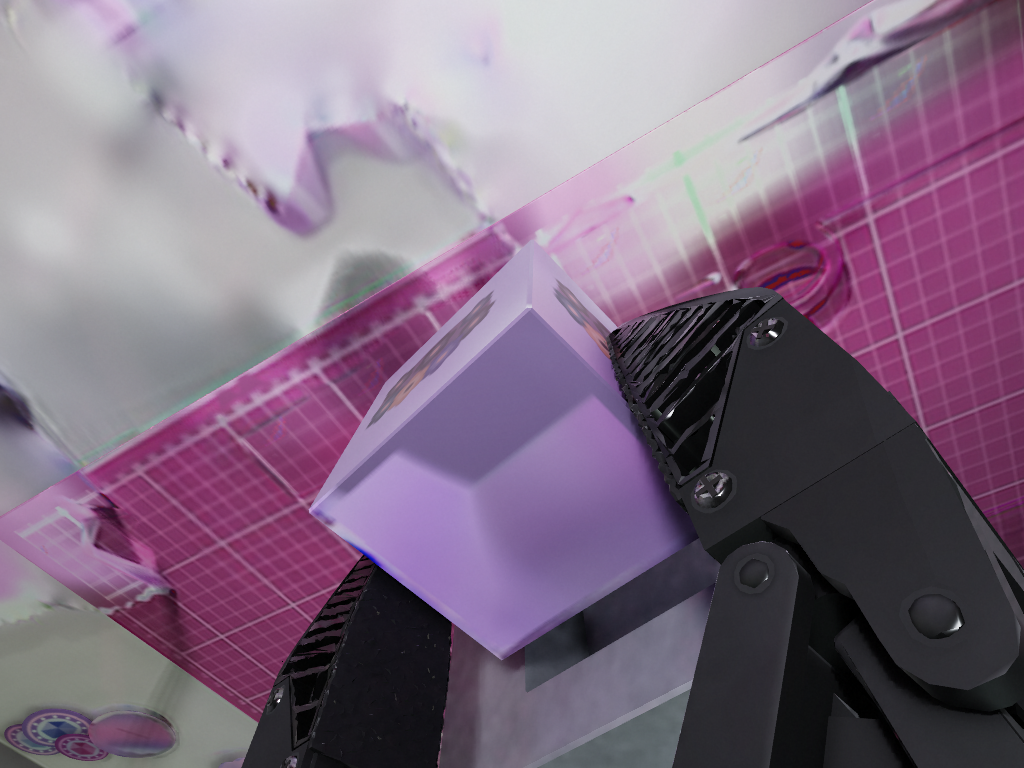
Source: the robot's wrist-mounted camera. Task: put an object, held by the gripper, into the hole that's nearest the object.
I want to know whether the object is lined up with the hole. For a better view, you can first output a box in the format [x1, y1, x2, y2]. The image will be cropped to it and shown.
[210, 138, 840, 768]
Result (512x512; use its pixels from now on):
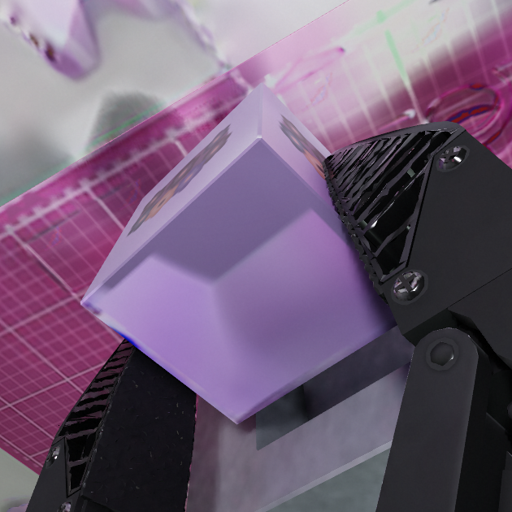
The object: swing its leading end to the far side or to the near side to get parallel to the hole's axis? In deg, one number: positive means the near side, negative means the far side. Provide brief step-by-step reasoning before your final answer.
Leading end at (314, 298)
50 mm back along its center line: (207, 202)
If it were straight, that would be at (205, 207)
The difference has a component of 2.9 px to the far side
At about 0.93 px/mm, that's 2.9 / 0.93 = 3.1 mm
Its rear end leans asin(3.1 / 50) = 4° that way, so its leading end points to the near side
Final answer: -4
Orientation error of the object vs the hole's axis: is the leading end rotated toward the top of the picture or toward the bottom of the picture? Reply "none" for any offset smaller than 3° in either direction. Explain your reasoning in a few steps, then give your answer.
Leading end at (314, 298)
50 mm back along its center line: (207, 202)
If it were straight, that would be at (205, 207)
The difference has a component of 5.4 px toward the top of the picture
At about 3.3 px/mm, that's 5.4 / 3.3 = 1.6 mm
Its rear end leans asin(1.6 / 50) = 2° that way, so its leading end points toward the bottom of the picture
Final answer: none
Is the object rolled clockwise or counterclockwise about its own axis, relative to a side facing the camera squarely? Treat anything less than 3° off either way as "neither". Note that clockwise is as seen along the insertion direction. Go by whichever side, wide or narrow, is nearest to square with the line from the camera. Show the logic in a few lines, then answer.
Across its leading end, its midline runs from (244, 348) to (395, 240)
Square to the camera, that would run from (248, 374) to (378, 225)
So it's rolled about 24° clockwise
Final answer: clockwise
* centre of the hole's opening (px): (329, 308)
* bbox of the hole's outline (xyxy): [253, 196, 466, 451]
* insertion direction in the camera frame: [0.71, 0.62, 0.34]
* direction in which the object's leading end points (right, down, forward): [0.70, 0.66, 0.28]
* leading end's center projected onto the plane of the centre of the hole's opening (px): (327, 309)
